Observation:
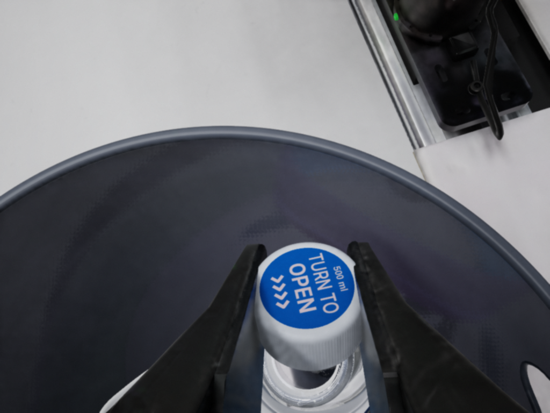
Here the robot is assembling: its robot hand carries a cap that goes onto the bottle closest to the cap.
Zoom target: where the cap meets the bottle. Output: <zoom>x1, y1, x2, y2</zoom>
<zoom>180, 103, 490, 413</zoom>
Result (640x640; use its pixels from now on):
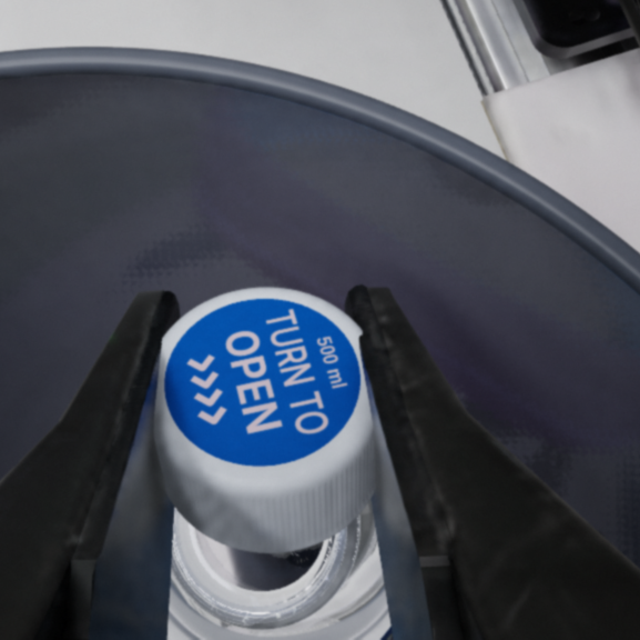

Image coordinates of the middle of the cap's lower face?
(269, 443)

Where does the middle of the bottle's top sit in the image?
(252, 526)

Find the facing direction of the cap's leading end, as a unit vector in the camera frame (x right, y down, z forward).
[0.12, 0.67, 0.73]

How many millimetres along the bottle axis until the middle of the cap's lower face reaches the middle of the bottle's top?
Hard to tell from nearly end-on: probably 1 to 17 mm. A look from the side would settle it.

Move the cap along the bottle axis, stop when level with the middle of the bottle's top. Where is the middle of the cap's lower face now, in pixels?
(272, 446)

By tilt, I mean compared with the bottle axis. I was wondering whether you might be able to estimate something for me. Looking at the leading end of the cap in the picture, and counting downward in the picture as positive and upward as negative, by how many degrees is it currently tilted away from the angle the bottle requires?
+27°

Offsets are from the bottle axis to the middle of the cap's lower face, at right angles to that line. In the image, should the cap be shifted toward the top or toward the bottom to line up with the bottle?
Toward the bottom

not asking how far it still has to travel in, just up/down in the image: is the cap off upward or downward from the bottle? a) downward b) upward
b
